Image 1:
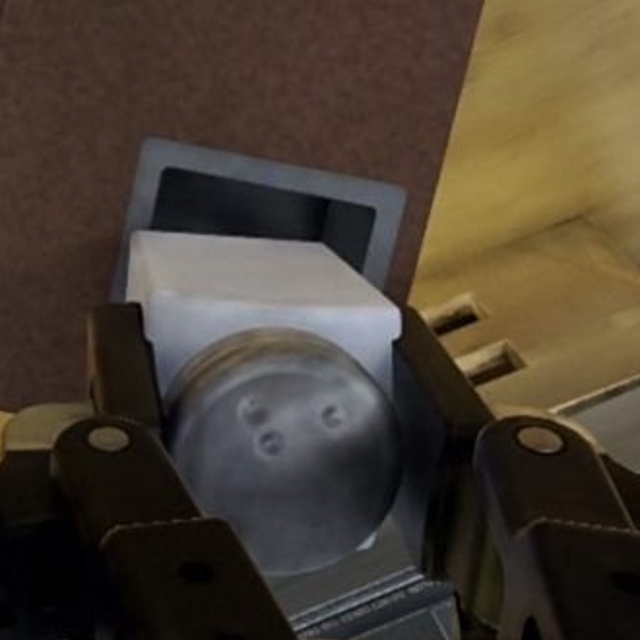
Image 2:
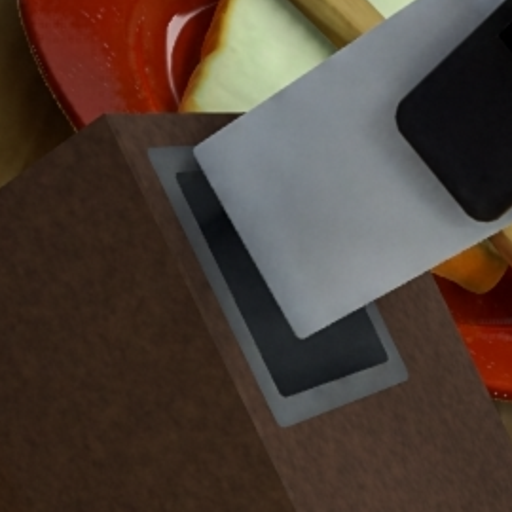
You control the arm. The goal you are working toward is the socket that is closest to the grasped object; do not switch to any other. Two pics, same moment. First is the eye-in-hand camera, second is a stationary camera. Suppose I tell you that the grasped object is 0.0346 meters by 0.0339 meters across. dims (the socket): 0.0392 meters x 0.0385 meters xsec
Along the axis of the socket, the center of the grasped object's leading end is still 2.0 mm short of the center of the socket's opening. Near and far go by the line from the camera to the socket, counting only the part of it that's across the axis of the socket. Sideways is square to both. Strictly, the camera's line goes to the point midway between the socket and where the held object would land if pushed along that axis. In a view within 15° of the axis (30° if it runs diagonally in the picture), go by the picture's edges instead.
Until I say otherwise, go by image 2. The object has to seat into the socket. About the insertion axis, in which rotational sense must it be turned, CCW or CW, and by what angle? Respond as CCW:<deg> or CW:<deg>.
CW:7

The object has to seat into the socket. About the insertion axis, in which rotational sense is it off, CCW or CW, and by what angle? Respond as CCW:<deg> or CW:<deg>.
CCW:7

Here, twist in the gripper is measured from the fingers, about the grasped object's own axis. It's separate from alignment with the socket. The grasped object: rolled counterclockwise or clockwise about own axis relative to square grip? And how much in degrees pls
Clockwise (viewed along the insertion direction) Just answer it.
Clockwise, 2°

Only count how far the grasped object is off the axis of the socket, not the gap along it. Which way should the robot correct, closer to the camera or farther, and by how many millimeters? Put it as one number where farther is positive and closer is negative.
-5 mm

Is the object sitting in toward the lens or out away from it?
out

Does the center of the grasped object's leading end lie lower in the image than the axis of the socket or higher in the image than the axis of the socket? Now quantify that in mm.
Higher, 7 mm

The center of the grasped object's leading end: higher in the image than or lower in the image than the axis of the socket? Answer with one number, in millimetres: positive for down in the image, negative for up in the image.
-7

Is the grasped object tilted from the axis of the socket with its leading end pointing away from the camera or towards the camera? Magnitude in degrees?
Towards, 1°
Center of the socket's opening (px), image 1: (246, 293)
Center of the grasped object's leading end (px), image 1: (219, 331)
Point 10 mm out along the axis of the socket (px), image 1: (254, 306)
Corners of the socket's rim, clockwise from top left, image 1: (162, 164), (378, 207), (326, 418), (117, 377)
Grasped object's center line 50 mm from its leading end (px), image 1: (262, 422)
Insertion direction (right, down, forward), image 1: [0.02, -0.17, 0.99]
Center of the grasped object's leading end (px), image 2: (289, 227)
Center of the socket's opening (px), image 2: (289, 273)
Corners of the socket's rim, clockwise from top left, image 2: (172, 172), (295, 163), (390, 360), (282, 399)
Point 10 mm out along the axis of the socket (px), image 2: (335, 246)
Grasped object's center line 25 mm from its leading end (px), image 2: (407, 156)
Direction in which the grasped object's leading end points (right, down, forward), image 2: [-0.79, 0.37, 0.48]
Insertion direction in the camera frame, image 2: [-0.79, 0.36, 0.49]
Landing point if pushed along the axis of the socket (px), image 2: (281, 232)
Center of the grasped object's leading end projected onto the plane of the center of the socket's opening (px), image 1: (218, 329)

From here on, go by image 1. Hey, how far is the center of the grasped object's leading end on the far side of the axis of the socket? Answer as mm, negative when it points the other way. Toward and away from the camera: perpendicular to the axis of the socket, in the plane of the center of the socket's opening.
3

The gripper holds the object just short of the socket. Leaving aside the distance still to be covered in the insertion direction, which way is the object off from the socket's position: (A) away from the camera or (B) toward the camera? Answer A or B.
A
